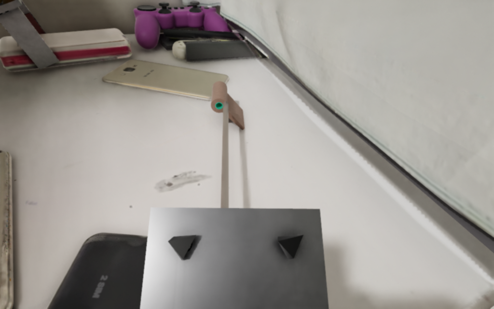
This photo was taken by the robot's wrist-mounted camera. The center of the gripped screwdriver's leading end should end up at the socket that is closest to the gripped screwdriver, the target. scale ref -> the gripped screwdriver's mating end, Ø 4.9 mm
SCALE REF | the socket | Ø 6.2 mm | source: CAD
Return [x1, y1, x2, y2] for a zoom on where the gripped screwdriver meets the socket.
[160, 50, 260, 150]
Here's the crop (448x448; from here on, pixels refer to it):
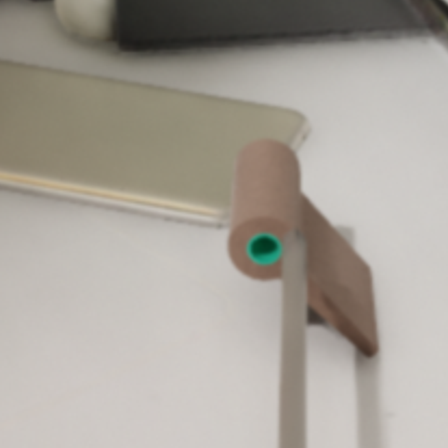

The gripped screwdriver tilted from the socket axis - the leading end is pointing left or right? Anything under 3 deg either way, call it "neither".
neither

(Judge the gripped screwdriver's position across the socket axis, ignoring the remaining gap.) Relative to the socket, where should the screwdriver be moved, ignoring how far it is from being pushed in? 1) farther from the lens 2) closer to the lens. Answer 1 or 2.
1

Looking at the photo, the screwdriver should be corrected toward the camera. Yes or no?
No

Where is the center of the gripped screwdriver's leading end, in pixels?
(294, 228)

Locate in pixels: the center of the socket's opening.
(264, 249)

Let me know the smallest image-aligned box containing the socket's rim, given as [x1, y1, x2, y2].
[250, 236, 278, 261]

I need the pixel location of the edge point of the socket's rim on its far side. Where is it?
(264, 261)

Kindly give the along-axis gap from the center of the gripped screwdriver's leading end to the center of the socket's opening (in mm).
1.5 mm

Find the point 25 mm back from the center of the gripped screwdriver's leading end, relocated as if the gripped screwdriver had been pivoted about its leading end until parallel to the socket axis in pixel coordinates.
(295, 289)

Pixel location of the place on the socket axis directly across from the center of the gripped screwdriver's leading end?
(264, 252)

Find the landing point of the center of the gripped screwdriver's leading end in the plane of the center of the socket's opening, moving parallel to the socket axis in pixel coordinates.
(294, 225)
